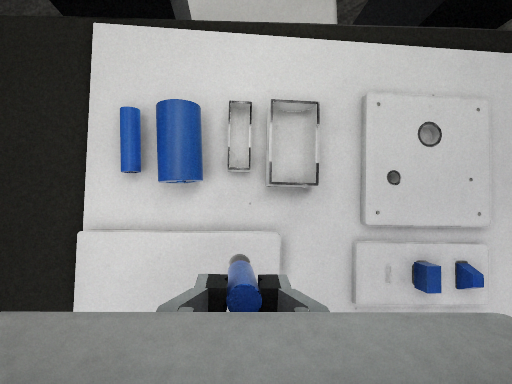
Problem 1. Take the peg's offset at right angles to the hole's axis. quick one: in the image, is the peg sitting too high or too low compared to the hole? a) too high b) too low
a
